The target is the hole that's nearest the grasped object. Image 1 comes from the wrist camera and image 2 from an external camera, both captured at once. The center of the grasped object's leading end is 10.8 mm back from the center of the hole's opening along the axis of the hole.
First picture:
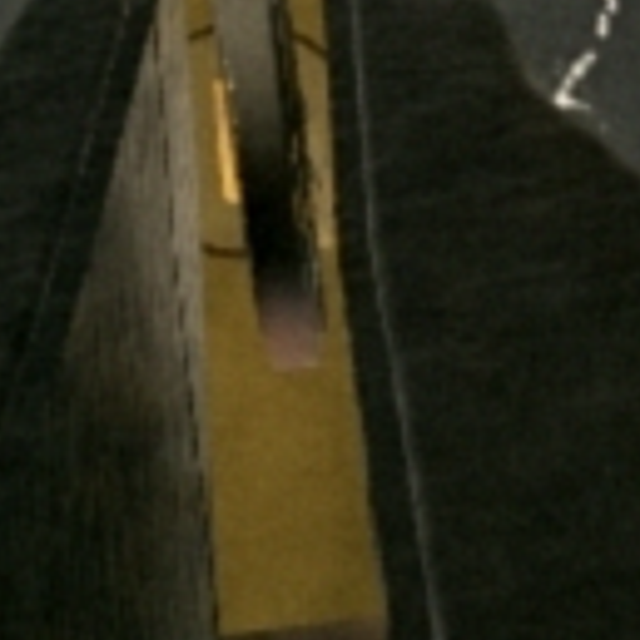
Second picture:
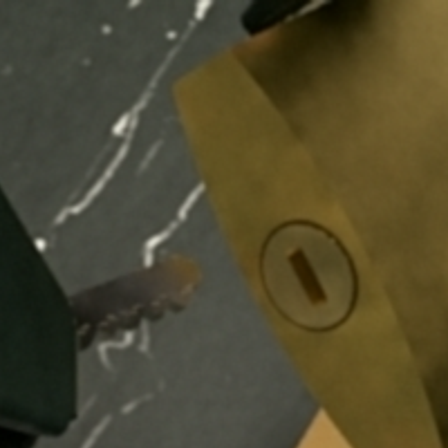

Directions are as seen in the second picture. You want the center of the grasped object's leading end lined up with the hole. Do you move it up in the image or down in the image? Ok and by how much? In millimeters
Down, 6.4 mm
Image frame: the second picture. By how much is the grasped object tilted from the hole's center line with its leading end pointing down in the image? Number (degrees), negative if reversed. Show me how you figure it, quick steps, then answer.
Leading end at (193, 270)
10 mm back along its center line: (127, 297)
If it were straight, that would be at (132, 306)
The difference has a component of 10.8 px up in the image
At about 10.5 px/mm, that's 10.8 / 10.5 = 1.0 mm
Its tail end leans asin(1.0 / 10) = 6° that way, so its leading end points down in the image
Answer: 6
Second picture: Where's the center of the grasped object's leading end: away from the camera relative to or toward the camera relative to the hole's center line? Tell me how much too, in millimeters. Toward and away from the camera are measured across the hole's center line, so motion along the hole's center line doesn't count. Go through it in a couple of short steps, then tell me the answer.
The second picture: leading end at (193, 270), hole at (307, 277)
The first picture: leading end at (310, 209), hole at (242, 138)
Let g be the gap along the axis, d the offset away from the second picture's camera, and s the offset downward in the second picture
s ≈ -6.4 mm
In the second picture it looks 9.2 mm out along the axis: 0.64 g + 0.77 d + 0.02 s = 9.2
In the first picture it looks 1.8 mm across the axis (right is positive): 0.98 d + 0.18 s = 1.8
Solving: g = 11.0 mm, d = 3.0 mm
Answer: Away, 3.0 mm
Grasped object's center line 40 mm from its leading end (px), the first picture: (254, 86)
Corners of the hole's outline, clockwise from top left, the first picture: (211, 79), (259, 73), (274, 197), (225, 203)
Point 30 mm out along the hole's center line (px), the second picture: (128, 389)
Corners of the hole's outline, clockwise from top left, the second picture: (284, 254), (300, 245), (330, 300), (314, 308)
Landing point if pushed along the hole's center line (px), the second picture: (255, 234)
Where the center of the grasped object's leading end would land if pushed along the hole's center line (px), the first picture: (324, 256)
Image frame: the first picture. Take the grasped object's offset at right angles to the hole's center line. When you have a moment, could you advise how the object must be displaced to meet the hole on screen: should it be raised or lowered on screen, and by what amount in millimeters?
Raised, 5.8 mm
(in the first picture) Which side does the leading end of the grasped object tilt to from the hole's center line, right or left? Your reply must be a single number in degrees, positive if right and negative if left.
-1
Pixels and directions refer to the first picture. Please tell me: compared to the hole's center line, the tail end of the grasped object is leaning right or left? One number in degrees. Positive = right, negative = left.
1
